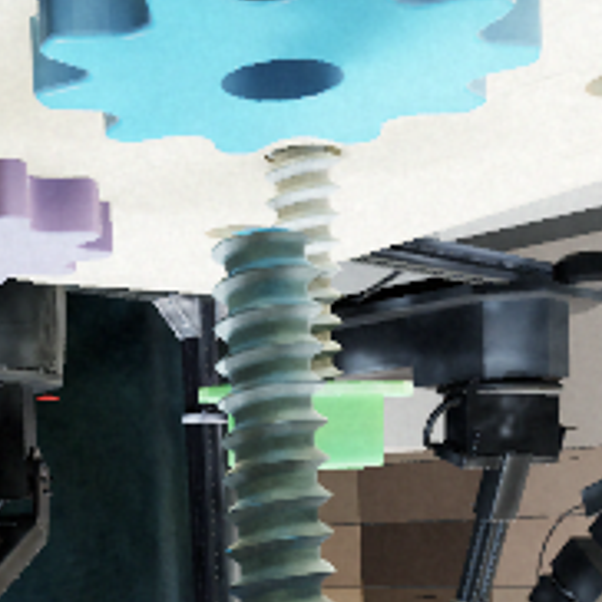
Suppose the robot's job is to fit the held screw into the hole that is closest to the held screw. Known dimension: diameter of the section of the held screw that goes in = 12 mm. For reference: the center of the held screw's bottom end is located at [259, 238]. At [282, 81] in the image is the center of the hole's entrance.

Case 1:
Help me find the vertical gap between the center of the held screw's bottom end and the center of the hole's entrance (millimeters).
16.7
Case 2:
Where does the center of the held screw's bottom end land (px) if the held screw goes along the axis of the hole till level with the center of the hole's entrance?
[252, 77]
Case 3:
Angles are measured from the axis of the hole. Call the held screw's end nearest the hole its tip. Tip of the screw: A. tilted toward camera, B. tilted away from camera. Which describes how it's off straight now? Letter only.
B
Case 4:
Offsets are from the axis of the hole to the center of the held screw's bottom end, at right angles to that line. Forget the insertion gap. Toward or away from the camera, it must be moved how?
Away from the camera
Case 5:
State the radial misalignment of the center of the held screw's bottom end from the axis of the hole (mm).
3.7
